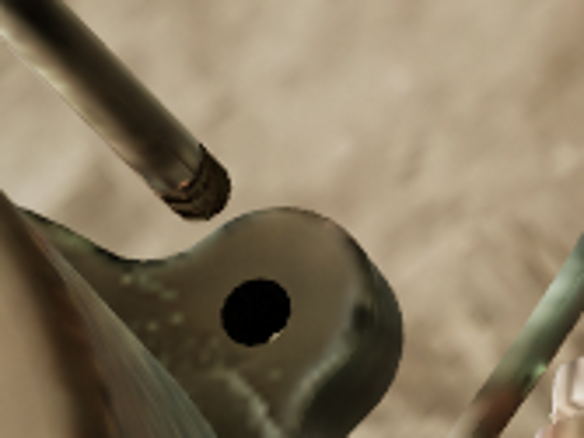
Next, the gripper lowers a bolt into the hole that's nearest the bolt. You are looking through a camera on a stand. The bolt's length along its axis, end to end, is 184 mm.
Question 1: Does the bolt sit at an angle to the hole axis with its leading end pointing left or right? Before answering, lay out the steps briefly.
Leading end at (202, 193)
30 mm back along its center line: (64, 52)
If it were straight, that would be at (75, 37)
The difference has a component of 10.6 px left
At about 12.7 px/mm, that's 10.6 / 12.7 = 0.8 mm
Its top leans asin(0.8 / 30) = 2° that way, so its leading end points right
Answer: Right
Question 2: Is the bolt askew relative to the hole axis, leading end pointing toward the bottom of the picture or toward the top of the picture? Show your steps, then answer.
Leading end at (202, 193)
30 mm back along its center line: (64, 52)
If it were straight, that would be at (75, 37)
The difference has a component of 13.1 px toward the bottom of the picture
At about 12.04 px/mm, that's 13.1 / 12.04 = 1.1 mm
Its top leans asin(1.1 / 30) = 2° that way, so its leading end points toward the top of the picture
Answer: Up
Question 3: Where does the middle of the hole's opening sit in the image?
(256, 312)
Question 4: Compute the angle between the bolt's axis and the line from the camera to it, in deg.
29°
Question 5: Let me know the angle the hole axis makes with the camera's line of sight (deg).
29°
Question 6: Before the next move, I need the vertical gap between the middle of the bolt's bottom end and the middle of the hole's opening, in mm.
22.6 mm
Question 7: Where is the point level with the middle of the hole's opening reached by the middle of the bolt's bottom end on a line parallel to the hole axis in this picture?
(291, 302)
